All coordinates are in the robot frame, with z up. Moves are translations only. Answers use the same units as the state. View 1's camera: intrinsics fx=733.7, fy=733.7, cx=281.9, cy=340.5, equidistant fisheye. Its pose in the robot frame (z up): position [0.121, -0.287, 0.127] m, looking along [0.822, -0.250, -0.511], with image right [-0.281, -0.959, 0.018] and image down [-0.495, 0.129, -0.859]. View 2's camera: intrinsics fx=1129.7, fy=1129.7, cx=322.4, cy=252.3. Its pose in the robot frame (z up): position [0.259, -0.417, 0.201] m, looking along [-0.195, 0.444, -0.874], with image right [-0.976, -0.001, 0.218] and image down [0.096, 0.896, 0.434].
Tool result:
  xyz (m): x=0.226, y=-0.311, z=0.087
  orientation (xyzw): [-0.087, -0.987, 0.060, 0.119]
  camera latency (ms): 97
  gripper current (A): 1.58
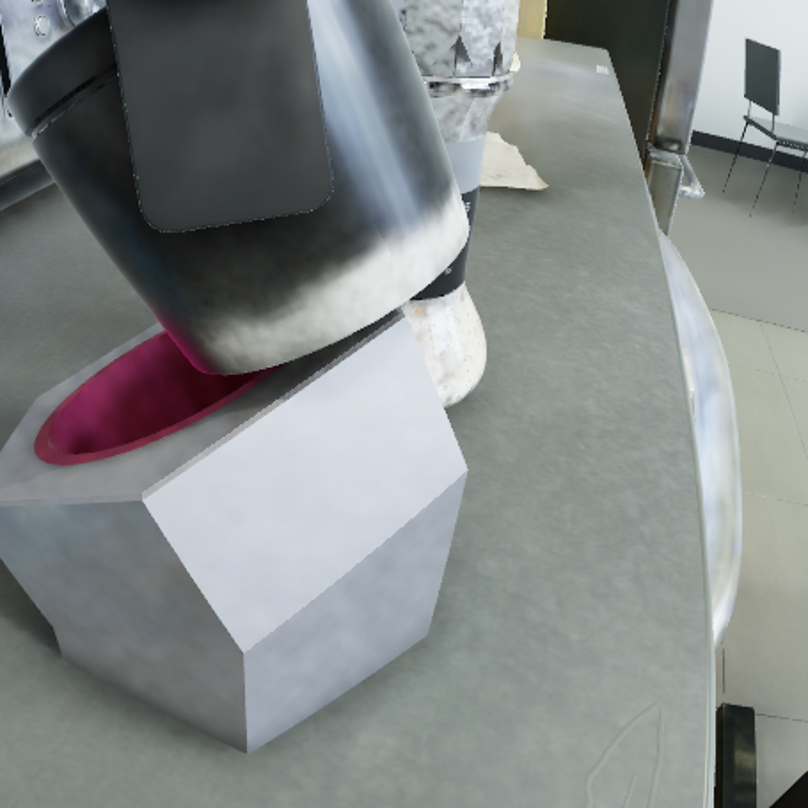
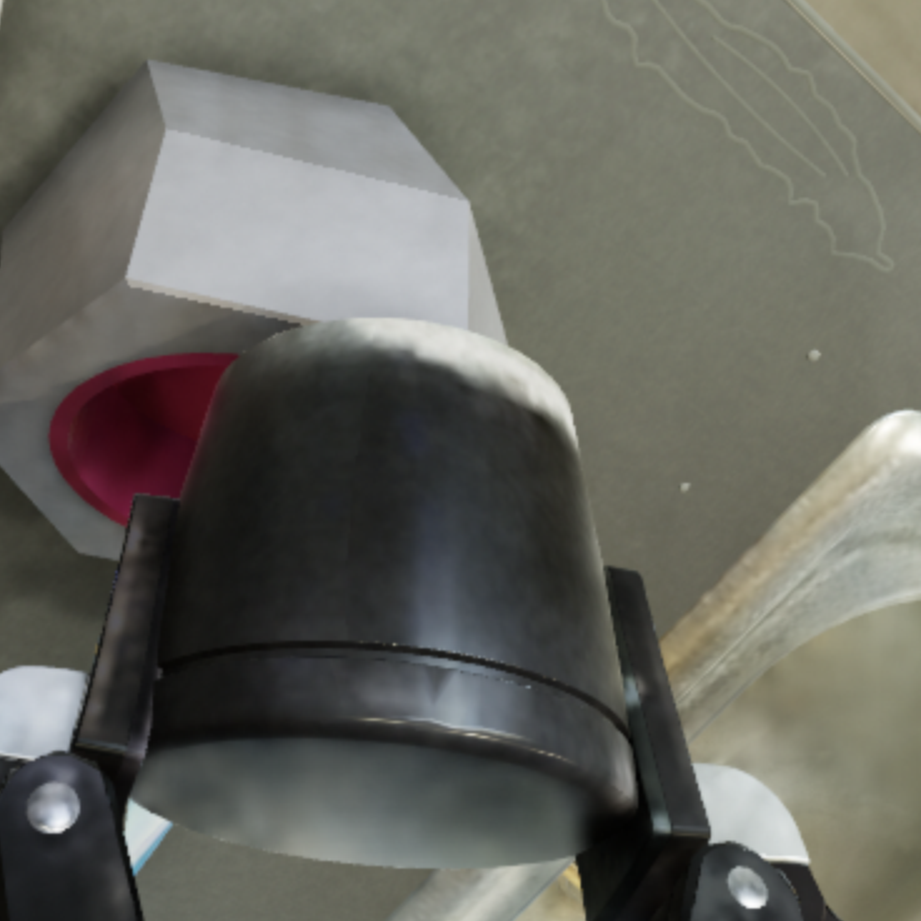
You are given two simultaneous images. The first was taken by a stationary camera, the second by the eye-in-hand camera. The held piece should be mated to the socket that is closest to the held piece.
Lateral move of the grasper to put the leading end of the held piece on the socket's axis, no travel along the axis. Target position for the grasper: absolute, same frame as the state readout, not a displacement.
x=0.246, y=-0.286, z=0.070
